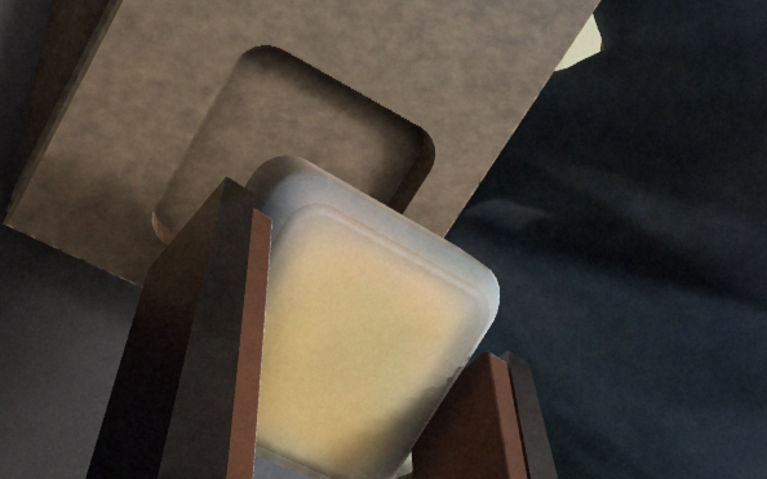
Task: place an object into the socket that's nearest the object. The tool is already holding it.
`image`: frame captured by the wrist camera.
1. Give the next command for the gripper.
Tilt the object's back end 8° left and 4° to the far side, pivoting on its leading end. Roll it 2° counterclockwise, as seen from its back end. Move the object 3.4 mm right and 4.0 mm to the near side. Then slide it straight in.
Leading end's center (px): (314, 317)
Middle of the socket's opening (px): (294, 187)
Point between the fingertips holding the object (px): (346, 323)
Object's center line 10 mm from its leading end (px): (335, 344)
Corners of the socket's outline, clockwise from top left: (252, 30), (448, 143), (331, 324), (139, 232)
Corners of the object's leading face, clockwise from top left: (270, 137), (485, 262), (352, 475), (132, 375)
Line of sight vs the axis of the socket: 21°
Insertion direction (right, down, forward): [-0.16, -0.43, 0.89]
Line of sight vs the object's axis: 24°
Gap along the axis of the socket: 35.9 mm
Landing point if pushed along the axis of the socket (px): (282, 217)
